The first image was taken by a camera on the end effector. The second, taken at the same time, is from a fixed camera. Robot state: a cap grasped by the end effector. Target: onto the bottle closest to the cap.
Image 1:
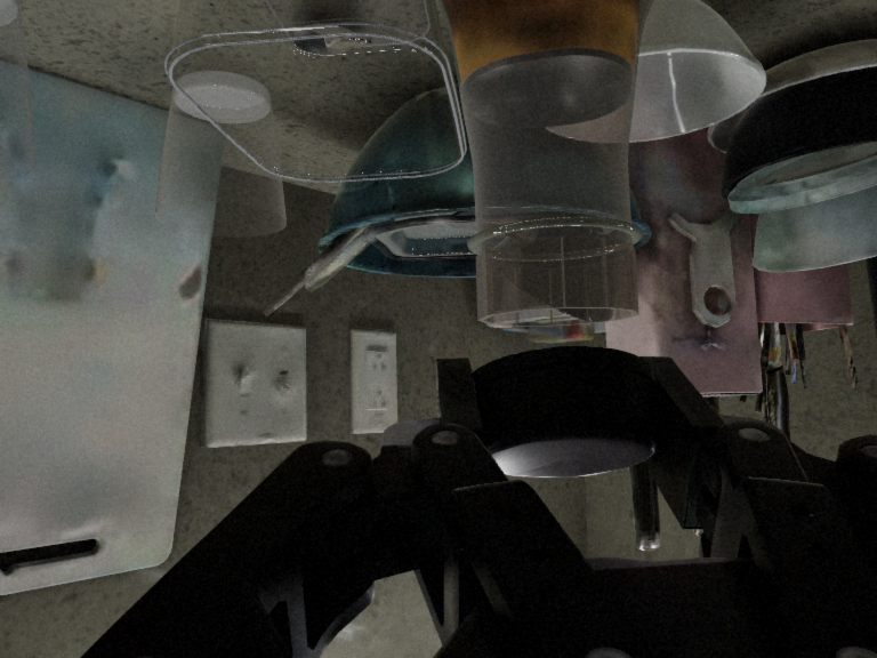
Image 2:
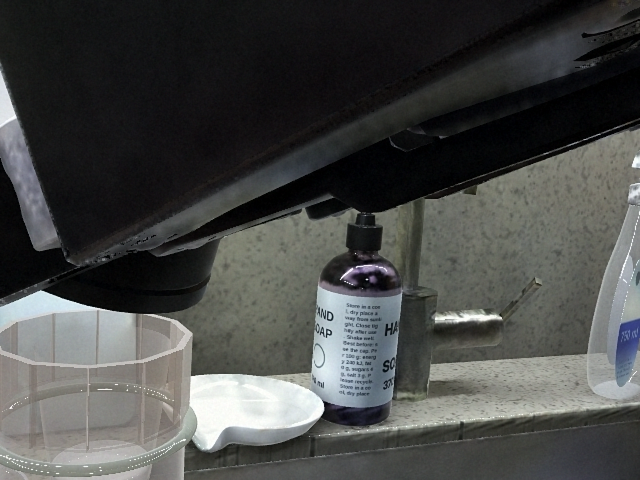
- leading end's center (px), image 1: [557, 381]
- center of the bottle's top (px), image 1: [557, 317]
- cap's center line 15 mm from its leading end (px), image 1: [563, 447]
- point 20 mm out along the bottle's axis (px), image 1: [561, 407]
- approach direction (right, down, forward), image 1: [-0.02, -0.99, 0.10]
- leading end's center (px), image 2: [96, 258]
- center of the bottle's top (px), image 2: [94, 334]
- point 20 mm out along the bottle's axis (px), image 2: [96, 226]
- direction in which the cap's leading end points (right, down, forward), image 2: [-0.37, 0.90, 0.25]
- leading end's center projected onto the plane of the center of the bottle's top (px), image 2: [95, 333]
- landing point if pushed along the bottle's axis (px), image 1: [554, 317]
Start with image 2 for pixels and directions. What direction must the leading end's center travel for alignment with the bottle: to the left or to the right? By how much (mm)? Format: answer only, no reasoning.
left, 0.2 mm
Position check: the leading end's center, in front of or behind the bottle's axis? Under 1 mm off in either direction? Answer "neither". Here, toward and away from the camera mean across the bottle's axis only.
neither
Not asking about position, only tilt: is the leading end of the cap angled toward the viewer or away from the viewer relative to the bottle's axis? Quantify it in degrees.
away, 11.4 degrees
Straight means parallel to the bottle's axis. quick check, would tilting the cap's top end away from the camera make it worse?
no
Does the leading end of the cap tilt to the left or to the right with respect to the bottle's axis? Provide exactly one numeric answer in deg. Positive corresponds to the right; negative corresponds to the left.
-14.6
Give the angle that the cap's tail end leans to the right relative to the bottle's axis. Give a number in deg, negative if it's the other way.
14.6
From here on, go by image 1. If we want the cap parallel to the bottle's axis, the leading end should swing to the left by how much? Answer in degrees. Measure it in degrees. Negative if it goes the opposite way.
-3.0
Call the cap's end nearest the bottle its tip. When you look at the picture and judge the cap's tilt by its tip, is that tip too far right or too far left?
The tip is too far left.
